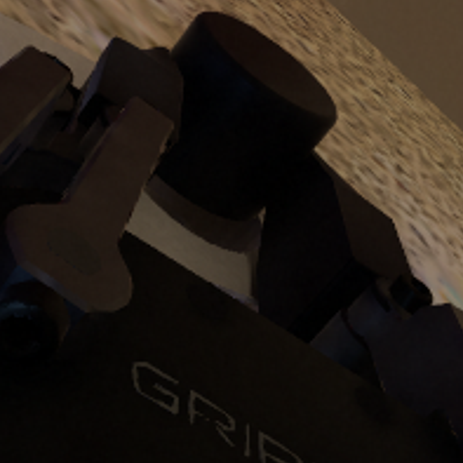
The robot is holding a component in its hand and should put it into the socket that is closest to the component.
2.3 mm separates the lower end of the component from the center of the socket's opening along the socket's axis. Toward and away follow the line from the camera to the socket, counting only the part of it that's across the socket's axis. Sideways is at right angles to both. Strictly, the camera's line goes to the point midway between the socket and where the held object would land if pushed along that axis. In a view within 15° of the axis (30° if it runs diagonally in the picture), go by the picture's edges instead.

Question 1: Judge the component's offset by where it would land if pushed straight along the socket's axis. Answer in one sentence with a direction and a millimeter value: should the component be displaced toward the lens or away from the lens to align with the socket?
It should be displaced 1.8 mm toward the lens.
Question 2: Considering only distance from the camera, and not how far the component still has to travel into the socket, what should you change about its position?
Move it closer to the camera
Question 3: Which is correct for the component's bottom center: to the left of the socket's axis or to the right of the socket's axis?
Left
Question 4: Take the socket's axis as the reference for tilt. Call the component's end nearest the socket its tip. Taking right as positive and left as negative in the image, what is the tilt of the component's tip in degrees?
4°
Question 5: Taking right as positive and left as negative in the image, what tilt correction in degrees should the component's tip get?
-4°
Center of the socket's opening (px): [189, 179]
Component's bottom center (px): [192, 161]
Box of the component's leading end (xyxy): [123, 106, 259, 221]
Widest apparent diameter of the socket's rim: 193 px
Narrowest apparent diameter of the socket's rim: 74 px
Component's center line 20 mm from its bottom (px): [257, 79]
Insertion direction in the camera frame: [-0.61, 0.70, 0.36]
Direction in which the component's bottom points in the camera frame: [-0.56, 0.74, 0.37]
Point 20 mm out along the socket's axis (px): [259, 101]
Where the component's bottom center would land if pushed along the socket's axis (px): [185, 170]
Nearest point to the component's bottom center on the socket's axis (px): [196, 170]
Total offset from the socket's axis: 2.4 mm
